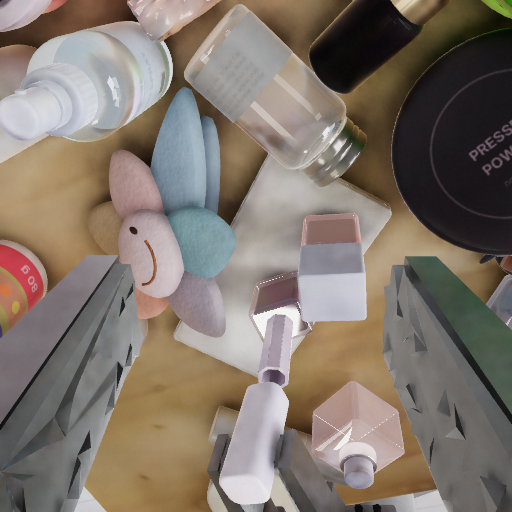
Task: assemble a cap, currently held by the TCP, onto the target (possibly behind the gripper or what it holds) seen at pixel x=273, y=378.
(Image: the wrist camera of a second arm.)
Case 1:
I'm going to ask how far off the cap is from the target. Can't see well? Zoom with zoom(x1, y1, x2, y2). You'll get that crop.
zoom(170, 322, 360, 512)
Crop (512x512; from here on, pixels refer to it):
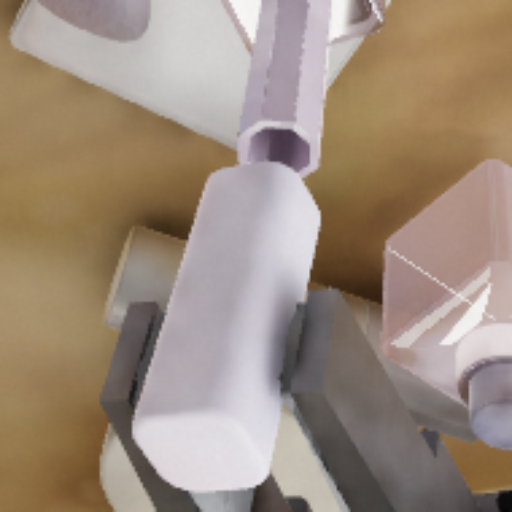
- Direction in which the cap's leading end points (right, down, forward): [0.21, -0.52, 0.83]
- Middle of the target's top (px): [278, 152]
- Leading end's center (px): [263, 200]
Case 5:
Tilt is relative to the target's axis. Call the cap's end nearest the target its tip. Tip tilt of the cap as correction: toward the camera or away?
As correction, the tip should be tilted 3.3° away from the camera.
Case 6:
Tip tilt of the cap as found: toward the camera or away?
As found, the tip is tilted 3.3° toward the camera.
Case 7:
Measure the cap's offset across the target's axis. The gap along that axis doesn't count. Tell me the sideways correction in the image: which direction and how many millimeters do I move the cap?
Right, 1.3 mm
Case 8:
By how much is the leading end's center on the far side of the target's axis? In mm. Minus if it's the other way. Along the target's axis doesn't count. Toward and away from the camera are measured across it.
-4.0
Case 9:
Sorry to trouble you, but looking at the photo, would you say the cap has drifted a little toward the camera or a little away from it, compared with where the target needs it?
toward
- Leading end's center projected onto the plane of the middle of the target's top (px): [273, 133]
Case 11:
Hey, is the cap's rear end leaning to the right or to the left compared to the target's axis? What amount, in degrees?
4.8 degrees left
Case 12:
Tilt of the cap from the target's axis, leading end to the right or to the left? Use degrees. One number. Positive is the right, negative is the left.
4.8
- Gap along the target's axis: 15.3 mm
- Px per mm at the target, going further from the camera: 4.5
